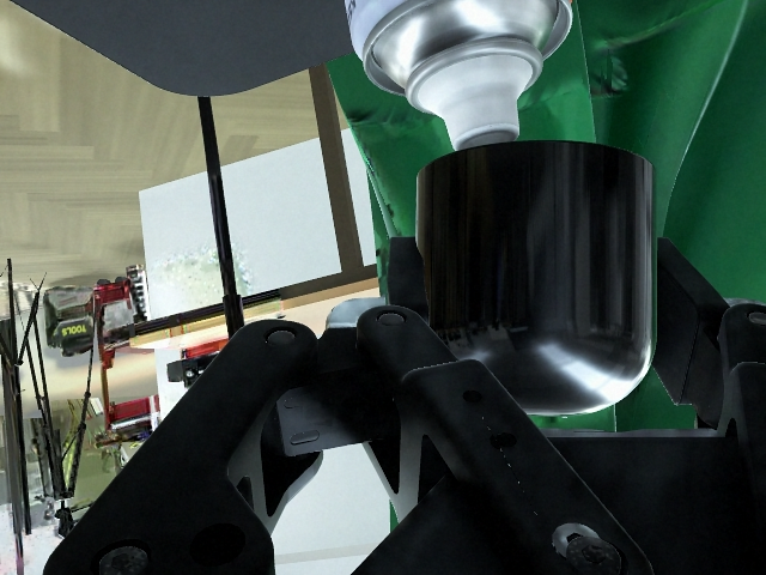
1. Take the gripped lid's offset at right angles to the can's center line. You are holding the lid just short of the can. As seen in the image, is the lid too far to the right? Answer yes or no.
Yes

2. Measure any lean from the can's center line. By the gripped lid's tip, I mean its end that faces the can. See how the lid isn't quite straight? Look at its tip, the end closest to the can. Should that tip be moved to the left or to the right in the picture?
Left

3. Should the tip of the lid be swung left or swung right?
It should be swung left.

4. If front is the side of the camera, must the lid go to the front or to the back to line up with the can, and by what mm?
To the front, 3 mm.
